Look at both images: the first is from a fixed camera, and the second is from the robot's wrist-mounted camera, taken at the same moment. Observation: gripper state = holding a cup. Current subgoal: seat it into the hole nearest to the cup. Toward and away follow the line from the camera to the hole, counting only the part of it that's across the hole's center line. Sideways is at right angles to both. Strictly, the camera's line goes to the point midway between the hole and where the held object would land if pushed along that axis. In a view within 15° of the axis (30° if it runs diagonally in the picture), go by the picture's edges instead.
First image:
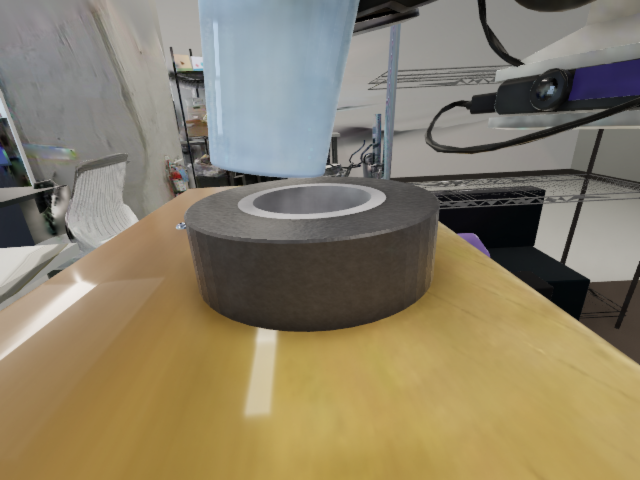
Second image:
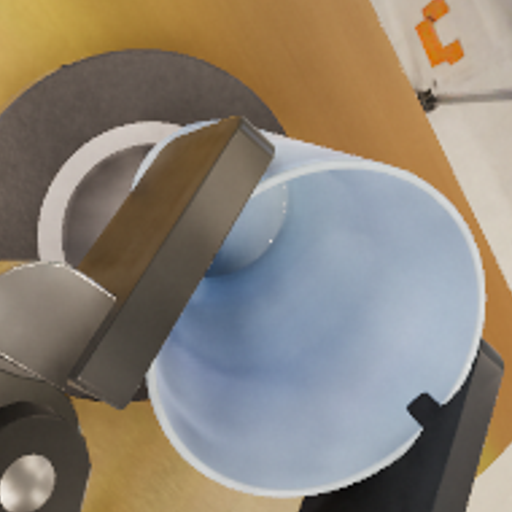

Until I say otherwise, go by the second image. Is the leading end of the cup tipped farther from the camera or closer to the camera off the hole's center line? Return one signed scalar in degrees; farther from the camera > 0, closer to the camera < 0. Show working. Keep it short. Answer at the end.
If it were straight, the cup would be seen about 23° from end-on
It's seen about 22° from end-on
Its rear end leans 23 - 22 = 1° closer to the camera, so its leading end points farther from the camera
=> 1
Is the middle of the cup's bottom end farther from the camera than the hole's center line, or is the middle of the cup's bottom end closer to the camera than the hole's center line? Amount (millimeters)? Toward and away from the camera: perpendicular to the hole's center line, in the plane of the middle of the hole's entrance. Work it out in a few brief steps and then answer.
The second image: leading end at (211, 201), hole at (150, 229)
The first image: leading end at (269, 169), hole at (312, 197)
Let g be the gap along the axis, d the offset away from the second image's camera, and s the offset downward in the second image
s ≈ -13.0 mm
In the second image it looks 7.3 mm out along the axis: 0.33 g + 0.94 d + 0.12 s = 7.3
In the first image it looks 10.4 mm out along the axis: 0.97 g + 0.2 d + 0.1 s = 10.4
Solving: g = 10.9 mm, d = 5.6 mm
=> farther, 5.6 mm
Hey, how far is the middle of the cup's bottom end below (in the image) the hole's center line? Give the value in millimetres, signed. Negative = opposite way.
-13.0
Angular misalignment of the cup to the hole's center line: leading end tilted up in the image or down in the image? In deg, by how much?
up, 9°
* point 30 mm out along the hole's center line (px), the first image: (306, 106)
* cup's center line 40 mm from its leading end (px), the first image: (277, 35)
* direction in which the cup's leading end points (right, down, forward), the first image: [-0.11, 0.94, 0.31]
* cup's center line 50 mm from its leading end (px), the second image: (288, 289)
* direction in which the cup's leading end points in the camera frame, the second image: [-0.29, -0.22, 0.93]
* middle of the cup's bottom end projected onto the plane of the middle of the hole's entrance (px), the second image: (196, 194)
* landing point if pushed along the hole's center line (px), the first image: (272, 200)
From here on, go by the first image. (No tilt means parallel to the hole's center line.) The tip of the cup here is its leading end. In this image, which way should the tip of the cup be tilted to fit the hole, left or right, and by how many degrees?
Right, 9 degrees
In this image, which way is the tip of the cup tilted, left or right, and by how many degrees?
Left, 9 degrees
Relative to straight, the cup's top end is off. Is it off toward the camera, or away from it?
away
